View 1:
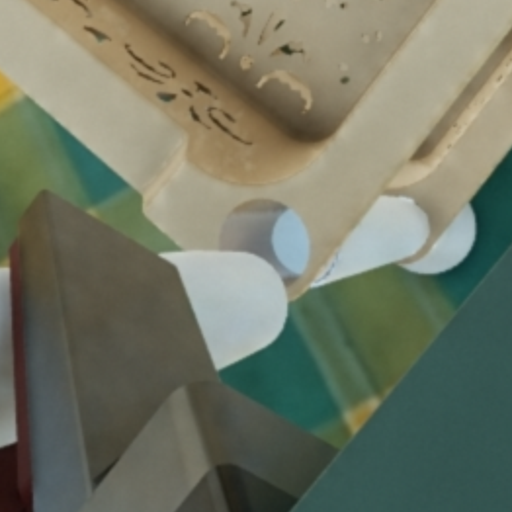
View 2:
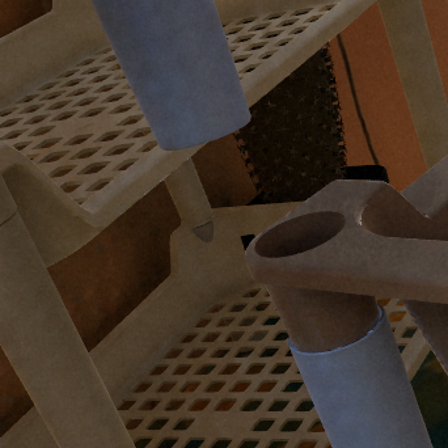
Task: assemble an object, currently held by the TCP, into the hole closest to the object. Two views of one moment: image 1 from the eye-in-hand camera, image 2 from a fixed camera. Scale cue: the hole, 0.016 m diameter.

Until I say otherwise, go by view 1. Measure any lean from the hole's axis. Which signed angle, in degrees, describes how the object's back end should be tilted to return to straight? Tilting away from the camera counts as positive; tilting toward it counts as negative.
-5.1°

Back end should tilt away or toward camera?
toward

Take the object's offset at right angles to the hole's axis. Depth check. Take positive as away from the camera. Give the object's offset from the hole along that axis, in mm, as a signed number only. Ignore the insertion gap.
-0.9

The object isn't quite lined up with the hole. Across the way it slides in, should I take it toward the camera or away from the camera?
away
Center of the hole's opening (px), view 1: [262, 245]
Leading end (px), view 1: [241, 301]
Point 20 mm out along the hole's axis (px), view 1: [229, 248]
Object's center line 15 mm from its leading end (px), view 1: [203, 309]
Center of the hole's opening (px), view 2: [300, 234]
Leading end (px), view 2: [206, 133]
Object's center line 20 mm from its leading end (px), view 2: [156, 6]
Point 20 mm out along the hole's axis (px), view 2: [258, 124]
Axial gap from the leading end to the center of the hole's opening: 21.5 mm
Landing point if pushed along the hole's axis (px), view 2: [254, 252]
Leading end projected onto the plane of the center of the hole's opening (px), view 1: [277, 292]
